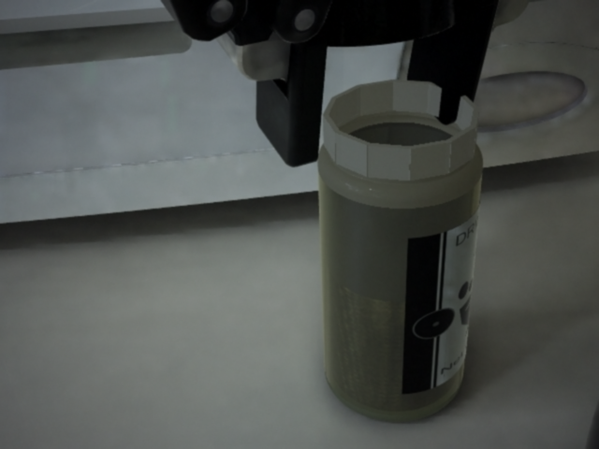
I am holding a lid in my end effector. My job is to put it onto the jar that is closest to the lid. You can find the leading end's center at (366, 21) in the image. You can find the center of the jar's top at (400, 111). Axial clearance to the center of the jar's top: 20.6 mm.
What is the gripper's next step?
Tilt the lid's upper end 3 degrees right and 6 degrees to the near side, pivoting on its leading end. Shift the lid 8.7 mm right and 7.4 mm to the near side. Then push it straight on.
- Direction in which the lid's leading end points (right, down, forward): [0.09, 0.88, 0.46]
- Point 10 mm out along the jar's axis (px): (402, 74)
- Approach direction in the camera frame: [0.04, 0.83, 0.56]
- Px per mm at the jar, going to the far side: 1.8
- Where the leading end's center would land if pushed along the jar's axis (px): (366, 98)
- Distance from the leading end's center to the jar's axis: 11.4 mm
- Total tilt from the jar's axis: 7 degrees
